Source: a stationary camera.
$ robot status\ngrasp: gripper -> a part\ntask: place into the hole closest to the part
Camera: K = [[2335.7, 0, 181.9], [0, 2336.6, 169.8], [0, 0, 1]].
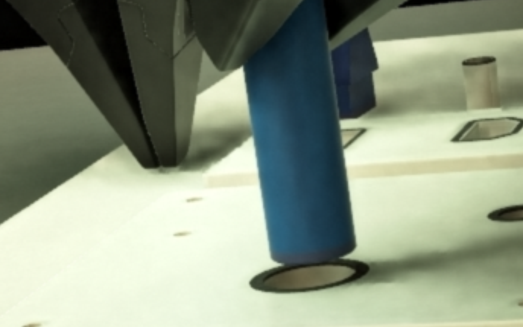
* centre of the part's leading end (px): (313, 253)
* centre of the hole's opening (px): (309, 275)
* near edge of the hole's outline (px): (310, 287)
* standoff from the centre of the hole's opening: 5 mm
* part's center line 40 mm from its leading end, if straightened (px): (284, 36)
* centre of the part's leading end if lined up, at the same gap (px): (305, 249)
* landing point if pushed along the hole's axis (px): (317, 279)
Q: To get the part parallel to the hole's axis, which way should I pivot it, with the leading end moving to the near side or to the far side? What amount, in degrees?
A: 0 degrees
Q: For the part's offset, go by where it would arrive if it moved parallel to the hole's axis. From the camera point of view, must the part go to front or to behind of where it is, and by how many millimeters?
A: To behind, 4 mm
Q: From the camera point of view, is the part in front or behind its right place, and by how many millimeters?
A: In front, 4 mm
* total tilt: 1 degree
